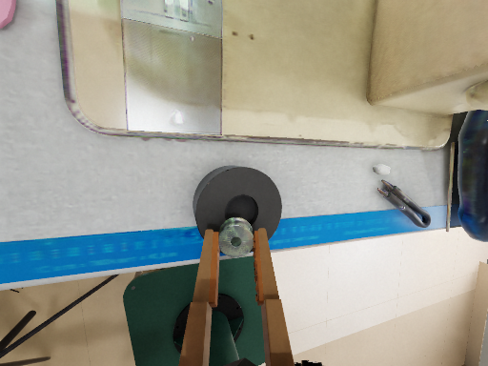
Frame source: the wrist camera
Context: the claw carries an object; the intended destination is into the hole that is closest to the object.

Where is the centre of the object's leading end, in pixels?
(236,232)
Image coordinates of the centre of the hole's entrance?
(242,212)
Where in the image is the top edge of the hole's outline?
(242,194)
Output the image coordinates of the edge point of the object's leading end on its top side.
(235,217)
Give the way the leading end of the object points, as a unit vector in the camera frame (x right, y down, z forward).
[-0.04, -0.25, 0.97]
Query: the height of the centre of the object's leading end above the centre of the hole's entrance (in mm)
18
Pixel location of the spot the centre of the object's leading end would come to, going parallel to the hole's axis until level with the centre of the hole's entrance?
(229,223)
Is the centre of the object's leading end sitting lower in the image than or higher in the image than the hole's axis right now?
Lower
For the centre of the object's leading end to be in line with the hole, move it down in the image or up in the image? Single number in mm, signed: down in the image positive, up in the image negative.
-7
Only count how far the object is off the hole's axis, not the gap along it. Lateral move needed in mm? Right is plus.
9 mm
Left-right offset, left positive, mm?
9 mm
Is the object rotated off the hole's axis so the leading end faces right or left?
Right
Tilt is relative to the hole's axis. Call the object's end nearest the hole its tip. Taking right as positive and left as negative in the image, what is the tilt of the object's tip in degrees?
16°
